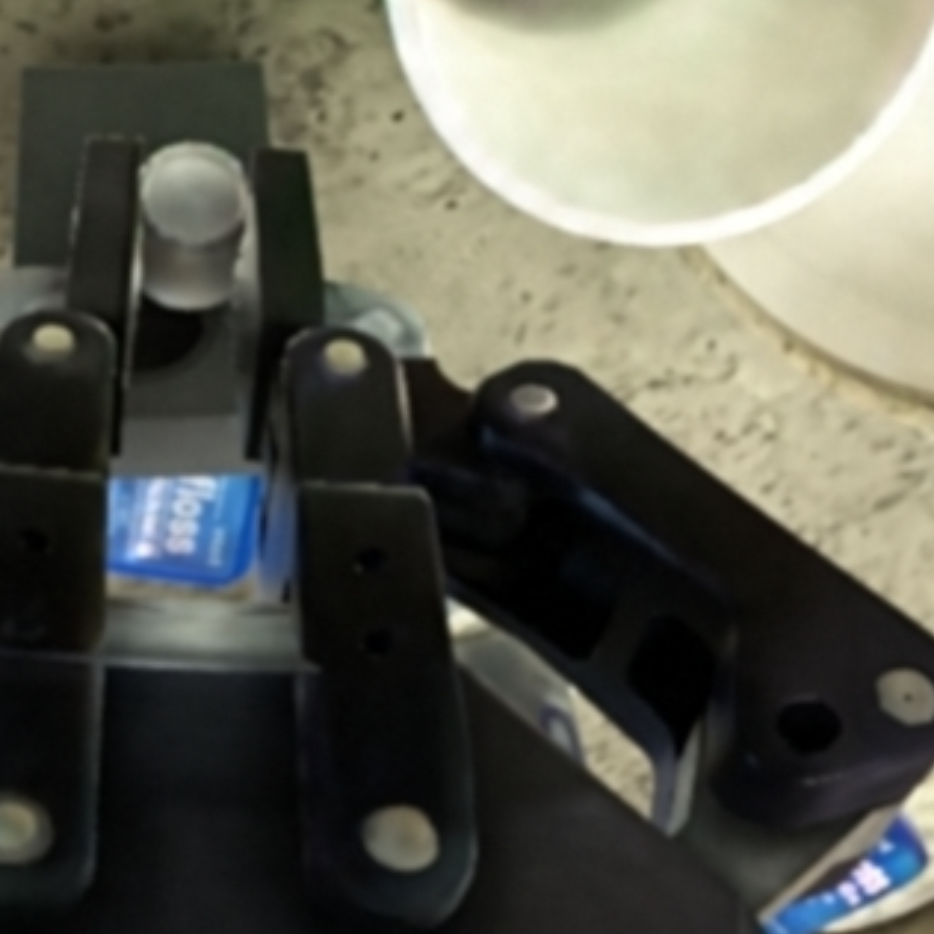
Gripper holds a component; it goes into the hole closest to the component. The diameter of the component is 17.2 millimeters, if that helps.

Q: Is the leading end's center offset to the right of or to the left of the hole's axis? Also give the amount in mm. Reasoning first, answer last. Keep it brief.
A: Leading end at (188, 251), hole at (137, 311)
Gap along the axis ≈ 18.6 mm
Pushed straight in, it lands at (189, 317)
Its miss has a component of 51.8 px to the right
Scale that way ≈ 6.97 px/mm
Offset = 51.8 / 6.97 = 7.4 mm
So: right, 7.4 mm

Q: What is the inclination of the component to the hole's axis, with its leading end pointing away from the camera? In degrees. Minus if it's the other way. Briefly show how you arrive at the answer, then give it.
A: If it were straight, the component would be seen about 32° from end-on
It's seen about 24° from end-on
Its back end leans 32 - 24 = 8° nearer to the camera, so its leading end points further from the camera
So: 8

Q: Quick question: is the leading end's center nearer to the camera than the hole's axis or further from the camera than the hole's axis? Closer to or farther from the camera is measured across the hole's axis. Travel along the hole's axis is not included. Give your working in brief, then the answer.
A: Leading end at (188, 251), hole at (137, 311)
Gap along the axis ≈ 18.6 mm
Pushed straight in, it lands at (189, 317)
Its miss has a component of 8.3 px nearer to the camera
Scale that way ≈ 5.95 px/mm
Offset = 8.3 / 5.95 = 1.4 mm
So: nearer
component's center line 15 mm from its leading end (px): (194, 204)
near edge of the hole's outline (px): (139, 372)
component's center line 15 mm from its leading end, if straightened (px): (188, 189)
